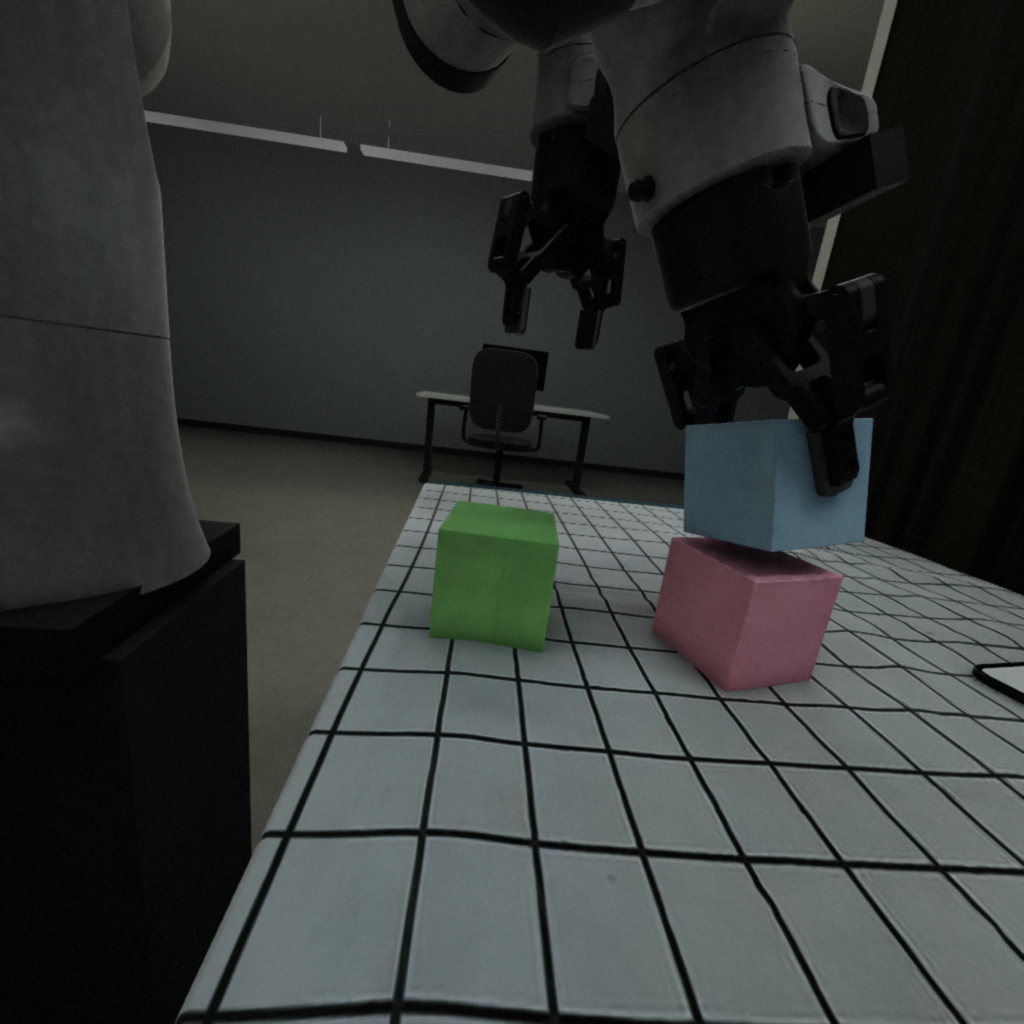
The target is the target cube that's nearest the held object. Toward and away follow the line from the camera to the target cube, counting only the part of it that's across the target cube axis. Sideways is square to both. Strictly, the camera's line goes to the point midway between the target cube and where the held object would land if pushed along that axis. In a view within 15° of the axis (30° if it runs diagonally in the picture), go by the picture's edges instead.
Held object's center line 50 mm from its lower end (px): (771, 456)

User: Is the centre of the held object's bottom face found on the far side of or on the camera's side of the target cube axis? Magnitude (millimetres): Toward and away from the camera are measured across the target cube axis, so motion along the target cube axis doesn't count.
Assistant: Can't tell exactly from this view: probably between 2.0 mm to the far side and 13.0 mm to the far side. A closer look or another angle would help.

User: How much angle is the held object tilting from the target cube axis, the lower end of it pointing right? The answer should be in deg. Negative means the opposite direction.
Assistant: 11

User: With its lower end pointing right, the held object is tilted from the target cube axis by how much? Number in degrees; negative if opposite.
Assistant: 11
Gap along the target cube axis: 12.8 mm
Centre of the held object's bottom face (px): (767, 537)

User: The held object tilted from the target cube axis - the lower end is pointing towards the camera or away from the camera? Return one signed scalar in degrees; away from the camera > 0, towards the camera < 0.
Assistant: -1

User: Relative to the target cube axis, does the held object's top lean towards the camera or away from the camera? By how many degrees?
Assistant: Away, 1°
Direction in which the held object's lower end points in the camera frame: [0.03, 0.99, 0.14]
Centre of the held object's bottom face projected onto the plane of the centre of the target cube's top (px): (762, 556)
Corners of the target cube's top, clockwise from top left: (670, 536), (749, 537), (845, 577), (756, 580)
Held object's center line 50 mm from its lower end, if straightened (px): (789, 458)
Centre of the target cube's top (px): (752, 555)
